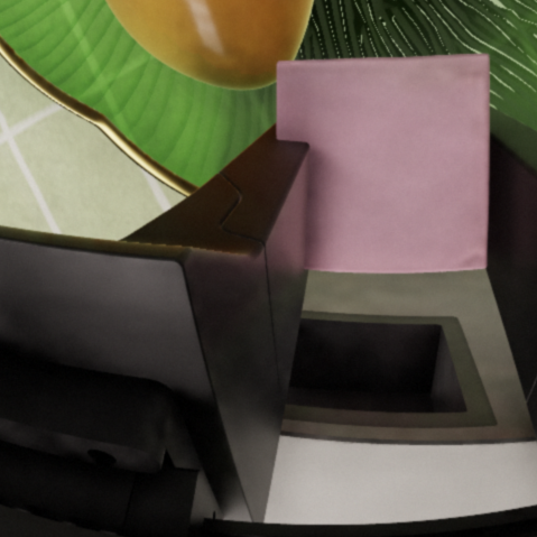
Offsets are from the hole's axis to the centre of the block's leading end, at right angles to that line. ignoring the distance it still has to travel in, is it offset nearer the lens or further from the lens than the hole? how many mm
further from the lens, 2.5 mm
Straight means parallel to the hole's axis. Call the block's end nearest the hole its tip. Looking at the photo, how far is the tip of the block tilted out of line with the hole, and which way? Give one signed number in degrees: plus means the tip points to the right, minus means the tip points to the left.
5.6°
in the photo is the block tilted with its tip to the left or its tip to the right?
right
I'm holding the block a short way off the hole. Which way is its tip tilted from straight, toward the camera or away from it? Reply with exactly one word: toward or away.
toward
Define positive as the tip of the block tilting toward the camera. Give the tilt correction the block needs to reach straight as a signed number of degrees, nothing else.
-2.1
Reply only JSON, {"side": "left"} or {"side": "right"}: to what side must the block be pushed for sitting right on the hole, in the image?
{"side": "left"}
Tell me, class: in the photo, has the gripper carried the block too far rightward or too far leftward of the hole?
It has carried it too far rightward.
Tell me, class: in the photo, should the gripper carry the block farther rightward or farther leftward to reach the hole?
It should carry it farther leftward.
